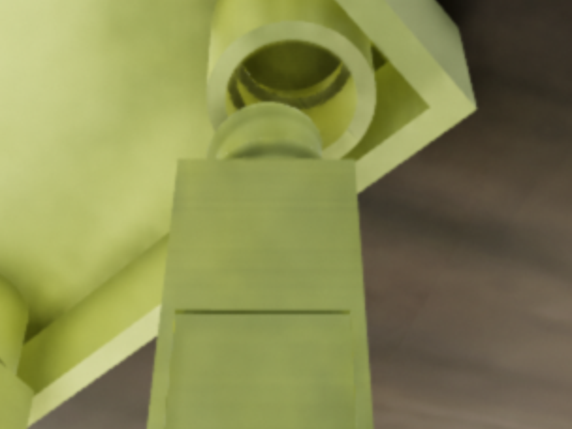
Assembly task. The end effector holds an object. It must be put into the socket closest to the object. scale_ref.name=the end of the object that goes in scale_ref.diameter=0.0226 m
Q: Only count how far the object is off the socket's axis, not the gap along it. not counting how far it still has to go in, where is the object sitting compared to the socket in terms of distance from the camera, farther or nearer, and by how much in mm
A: farther, 9 mm
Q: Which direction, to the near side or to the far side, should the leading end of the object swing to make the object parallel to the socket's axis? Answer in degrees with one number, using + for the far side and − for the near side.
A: 0
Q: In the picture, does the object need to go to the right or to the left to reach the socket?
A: It needs to go to the right.
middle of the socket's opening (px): (291, 101)
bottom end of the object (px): (269, 145)
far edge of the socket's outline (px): (291, 158)
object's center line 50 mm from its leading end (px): (265, 325)
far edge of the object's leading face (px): (270, 189)
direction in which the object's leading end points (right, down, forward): [0.01, -0.77, 0.64]
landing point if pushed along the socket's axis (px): (269, 143)
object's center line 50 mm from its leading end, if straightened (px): (268, 324)
